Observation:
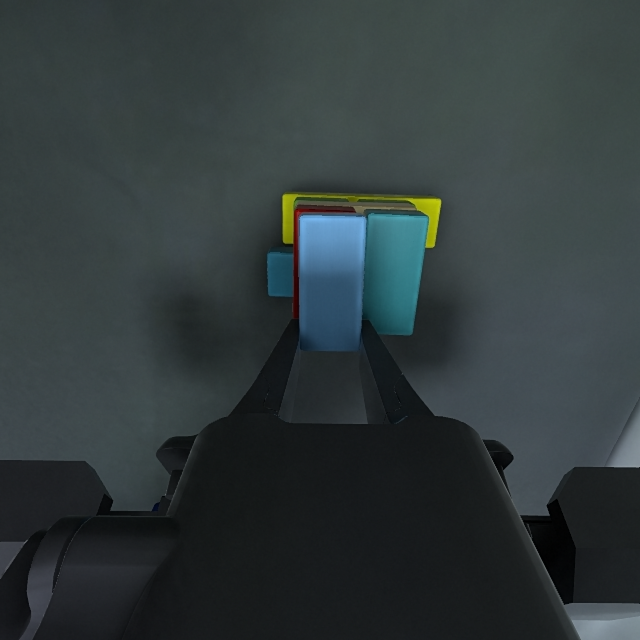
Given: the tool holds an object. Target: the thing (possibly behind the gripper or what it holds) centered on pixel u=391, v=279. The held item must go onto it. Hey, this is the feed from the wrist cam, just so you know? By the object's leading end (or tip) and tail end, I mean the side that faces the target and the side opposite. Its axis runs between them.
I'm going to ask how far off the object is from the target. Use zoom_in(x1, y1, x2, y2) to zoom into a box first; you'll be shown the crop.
zoom_in(260, 80, 560, 380)
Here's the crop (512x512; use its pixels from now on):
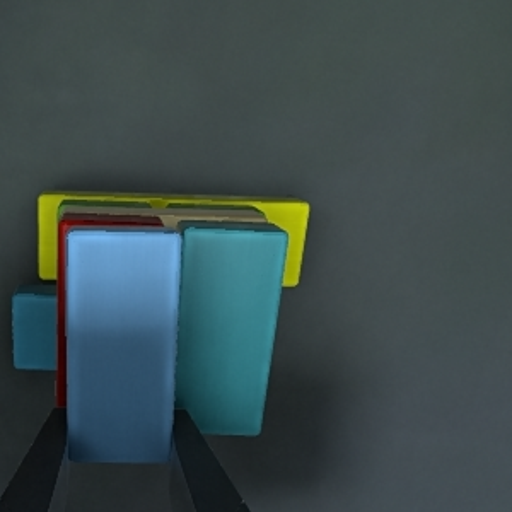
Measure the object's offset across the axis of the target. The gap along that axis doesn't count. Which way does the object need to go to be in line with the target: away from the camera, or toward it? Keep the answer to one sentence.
It needs to go away from the camera.
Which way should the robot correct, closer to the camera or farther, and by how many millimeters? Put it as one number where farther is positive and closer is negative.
+10 mm
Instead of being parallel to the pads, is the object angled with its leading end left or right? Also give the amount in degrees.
0°
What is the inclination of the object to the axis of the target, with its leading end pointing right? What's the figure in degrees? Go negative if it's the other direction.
-2
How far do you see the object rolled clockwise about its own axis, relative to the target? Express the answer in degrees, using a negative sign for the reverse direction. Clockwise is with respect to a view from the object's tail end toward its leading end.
-1
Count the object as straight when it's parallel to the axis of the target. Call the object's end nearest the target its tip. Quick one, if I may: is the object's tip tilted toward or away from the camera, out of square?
Away
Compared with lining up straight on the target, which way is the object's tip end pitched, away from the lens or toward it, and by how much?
Away from the lens, 4°
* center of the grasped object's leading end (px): (120, 339)
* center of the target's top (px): (224, 339)
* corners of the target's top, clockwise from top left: (181, 226), (292, 230), (261, 438), (165, 435)
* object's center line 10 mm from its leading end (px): (121, 348)
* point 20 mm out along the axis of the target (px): (238, 366)
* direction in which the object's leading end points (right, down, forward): [0.00, -0.33, 0.94]
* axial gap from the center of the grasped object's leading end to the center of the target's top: 3 mm
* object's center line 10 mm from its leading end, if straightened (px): (120, 351)
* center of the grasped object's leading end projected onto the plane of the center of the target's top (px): (119, 335)
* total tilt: 4°
